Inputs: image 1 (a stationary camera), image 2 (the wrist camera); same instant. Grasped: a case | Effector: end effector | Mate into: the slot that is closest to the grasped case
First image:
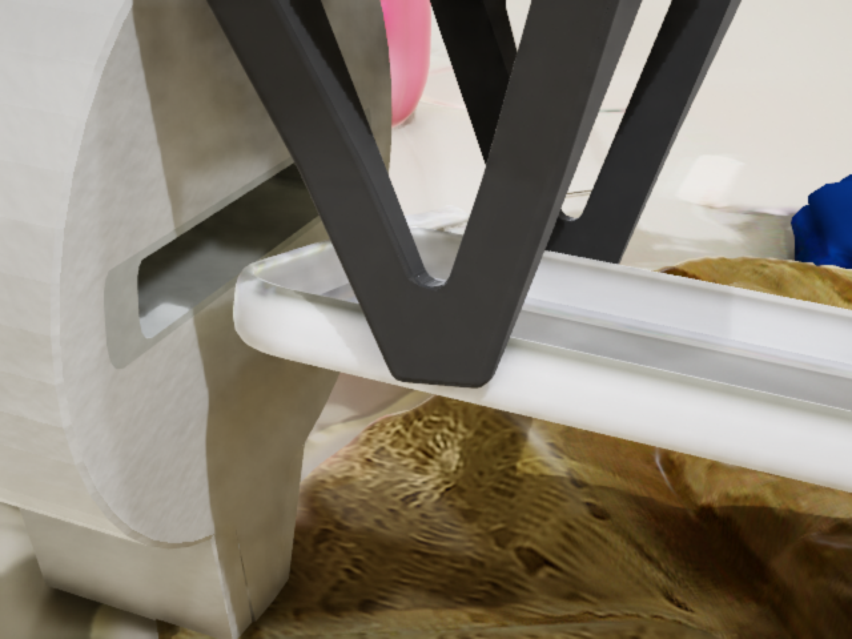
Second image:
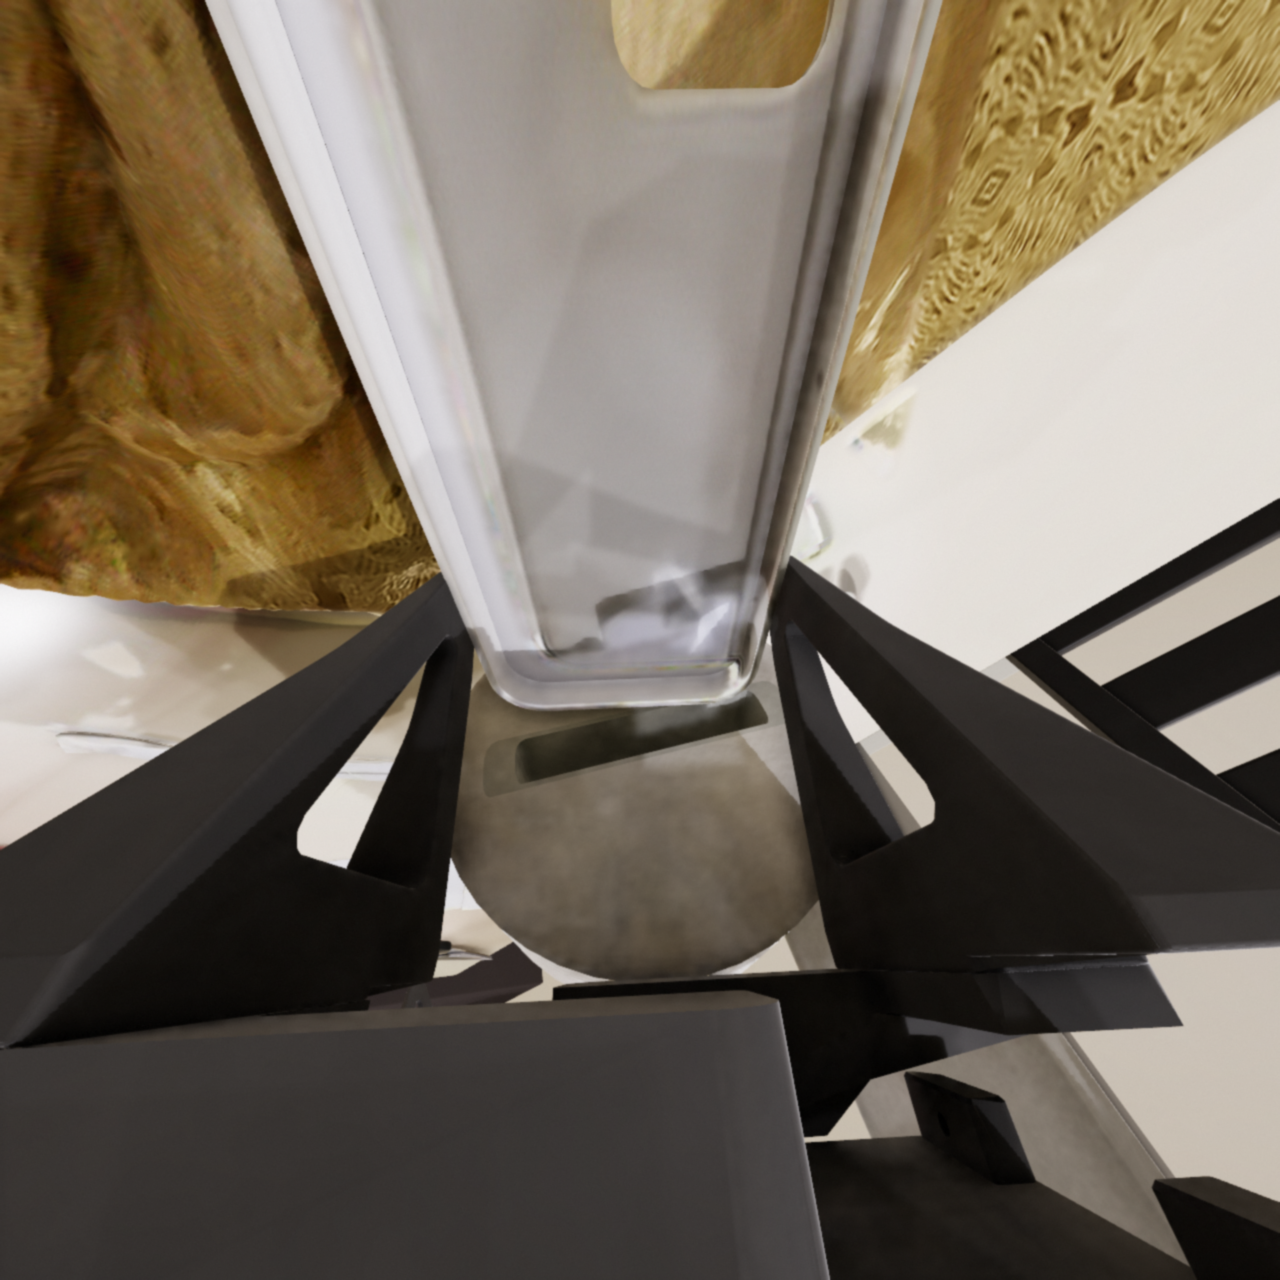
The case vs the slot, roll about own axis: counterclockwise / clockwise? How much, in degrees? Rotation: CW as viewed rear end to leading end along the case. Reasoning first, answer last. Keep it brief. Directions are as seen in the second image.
Across its leading end, its midline runs from (529, 699) to (722, 691)
Matched to the slot, that would run from (529, 717) to (716, 675)
So it's rolled about 13° clockwise
Answer: clockwise, 13 degrees

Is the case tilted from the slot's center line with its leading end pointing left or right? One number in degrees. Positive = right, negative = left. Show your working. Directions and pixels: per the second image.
Leading end at (626, 695)
50 mm back along its center line: (618, 551)
If it were straight, that would be at (622, 551)
The difference has a component of 4.1 px left
At about 4.69 px/mm, that's 4.1 / 4.69 = 0.9 mm
Its rear end leans asin(0.9 / 50) = 1° that way, so its leading end points right
Answer: 1

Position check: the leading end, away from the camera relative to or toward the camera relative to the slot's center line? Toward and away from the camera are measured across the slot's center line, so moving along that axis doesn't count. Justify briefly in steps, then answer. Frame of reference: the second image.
The second image: leading end at (626, 695), slot at (644, 731)
The first image: leading end at (303, 271), slot at (259, 222)
Let g be the gap along the axis, d the offset away from the second image's camera, and s the offset to the right in the second image
s ≈ -5.4 mm
In the second image it looks 10.3 mm out along the axis: 0.54 g + 0.84 d + 0.03 s = 10.3
In the first image it looks 9.2 mm out along the axis: 0.89 g + 0.08 d - 0.44 s = 9.2
Solving: g = 6.9 mm, d = 8.0 mm
Answer: away

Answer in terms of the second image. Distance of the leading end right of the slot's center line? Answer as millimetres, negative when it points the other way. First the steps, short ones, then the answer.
Leading end at (626, 695), slot at (644, 731)
Gap along the axis ≈ 6.9 mm
Pushed straight in, it lands at (626, 709)
Its miss has a component of 17.9 px left
Scale that way ≈ 3.32 px/mm
Offset = 17.9 / 3.32 = 5.4 mm
Answer: -5.4
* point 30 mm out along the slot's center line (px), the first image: (419, 254)
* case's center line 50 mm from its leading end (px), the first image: (576, 329)
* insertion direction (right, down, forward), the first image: [-0.92, -0.20, 0.33]
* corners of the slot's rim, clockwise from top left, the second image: (512, 741), (751, 687), (771, 722), (516, 785)
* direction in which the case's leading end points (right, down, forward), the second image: [0.01, 0.71, 0.70]
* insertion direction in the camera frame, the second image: [0.00, 0.71, 0.71]
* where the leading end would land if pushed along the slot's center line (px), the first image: (268, 263)

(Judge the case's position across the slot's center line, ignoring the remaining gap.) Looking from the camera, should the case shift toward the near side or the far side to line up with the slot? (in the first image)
Near side

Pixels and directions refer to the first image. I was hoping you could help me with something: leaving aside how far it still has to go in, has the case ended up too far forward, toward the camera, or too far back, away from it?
back
